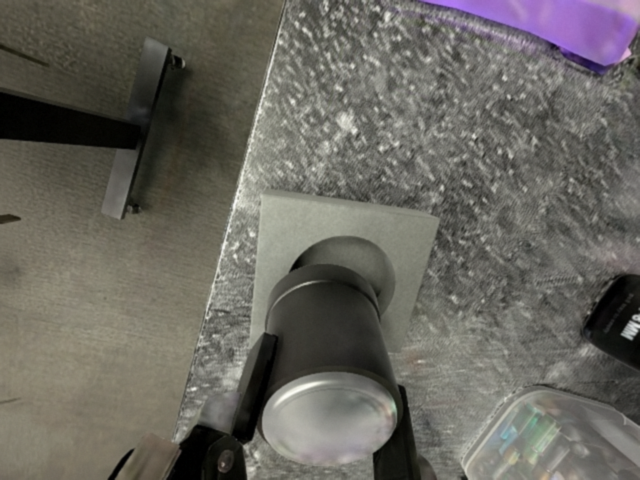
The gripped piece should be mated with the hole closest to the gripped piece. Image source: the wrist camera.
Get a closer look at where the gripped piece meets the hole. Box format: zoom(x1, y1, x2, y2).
zoom(140, 130, 450, 440)
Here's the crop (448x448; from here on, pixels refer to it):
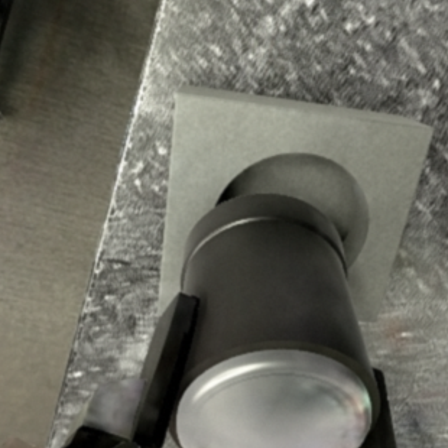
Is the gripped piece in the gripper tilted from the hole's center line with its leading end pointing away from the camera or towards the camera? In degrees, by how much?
Towards, 4 degrees
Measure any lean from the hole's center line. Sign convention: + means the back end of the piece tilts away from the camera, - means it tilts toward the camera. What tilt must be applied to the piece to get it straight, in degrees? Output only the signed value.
-4
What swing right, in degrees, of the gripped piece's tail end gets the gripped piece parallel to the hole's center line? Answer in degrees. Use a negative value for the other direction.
5
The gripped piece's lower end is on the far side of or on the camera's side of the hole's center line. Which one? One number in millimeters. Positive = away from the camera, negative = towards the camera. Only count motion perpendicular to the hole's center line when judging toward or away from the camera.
6.4
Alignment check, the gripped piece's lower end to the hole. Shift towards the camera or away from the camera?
Towards
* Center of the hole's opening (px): (291, 230)
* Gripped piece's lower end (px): (263, 263)
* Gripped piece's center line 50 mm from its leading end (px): (271, 361)
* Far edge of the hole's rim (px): (309, 293)
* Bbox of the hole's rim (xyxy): [210, 153, 369, 296]
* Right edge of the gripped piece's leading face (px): (342, 243)
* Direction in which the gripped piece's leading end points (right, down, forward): [-0.04, -0.39, 0.92]
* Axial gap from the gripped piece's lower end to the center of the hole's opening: 10.0 mm
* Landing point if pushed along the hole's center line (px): (260, 251)
